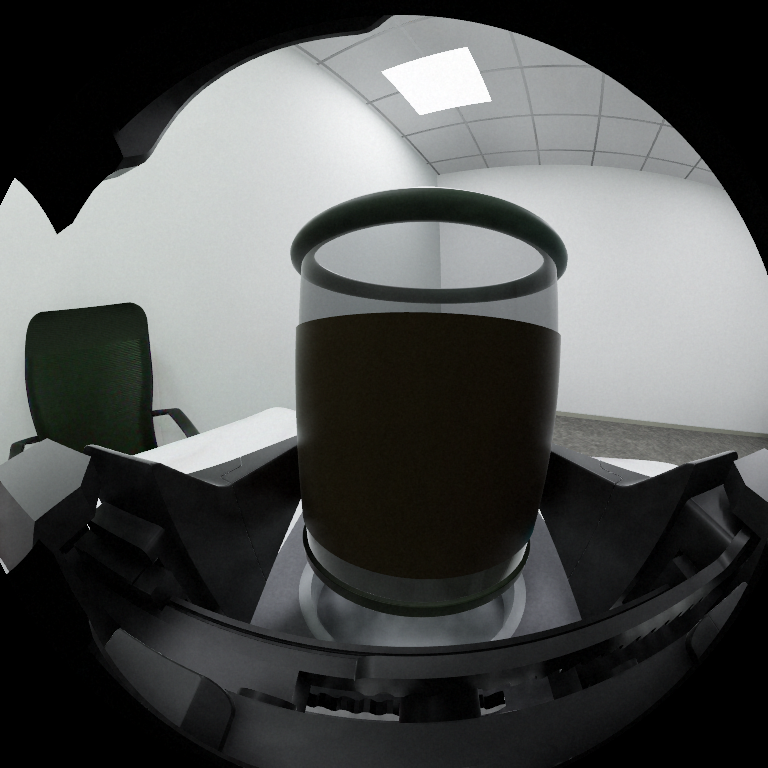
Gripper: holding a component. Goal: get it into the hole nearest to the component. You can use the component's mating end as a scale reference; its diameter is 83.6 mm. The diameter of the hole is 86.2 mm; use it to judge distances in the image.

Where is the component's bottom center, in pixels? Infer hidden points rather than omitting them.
[416, 536]
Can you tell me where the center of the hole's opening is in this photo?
[413, 579]
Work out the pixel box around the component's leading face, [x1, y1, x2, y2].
[304, 491, 526, 618]
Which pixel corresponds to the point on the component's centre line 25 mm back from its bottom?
[421, 477]
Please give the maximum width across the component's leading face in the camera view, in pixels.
223
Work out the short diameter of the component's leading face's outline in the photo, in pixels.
126
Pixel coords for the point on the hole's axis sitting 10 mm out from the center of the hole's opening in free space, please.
[415, 564]
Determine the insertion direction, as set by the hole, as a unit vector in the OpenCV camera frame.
[0.01, 0.98, 0.20]
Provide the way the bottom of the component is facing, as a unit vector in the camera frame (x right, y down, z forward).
[-0.03, 1.00, 0.07]
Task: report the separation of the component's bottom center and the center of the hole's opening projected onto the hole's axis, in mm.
25.4
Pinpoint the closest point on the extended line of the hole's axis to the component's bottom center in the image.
[417, 537]
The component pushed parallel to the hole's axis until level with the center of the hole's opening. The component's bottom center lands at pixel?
[413, 578]
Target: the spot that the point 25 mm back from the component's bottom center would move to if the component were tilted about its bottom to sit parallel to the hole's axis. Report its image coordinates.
[420, 481]
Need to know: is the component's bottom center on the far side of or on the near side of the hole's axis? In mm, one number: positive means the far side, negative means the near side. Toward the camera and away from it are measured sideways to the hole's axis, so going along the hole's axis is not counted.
0.4
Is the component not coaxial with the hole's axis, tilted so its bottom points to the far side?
No
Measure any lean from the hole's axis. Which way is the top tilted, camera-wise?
Away from the camera.
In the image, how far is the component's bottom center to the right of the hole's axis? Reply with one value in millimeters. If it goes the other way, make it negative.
-0.1
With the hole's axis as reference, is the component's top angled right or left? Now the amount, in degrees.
1 degree right
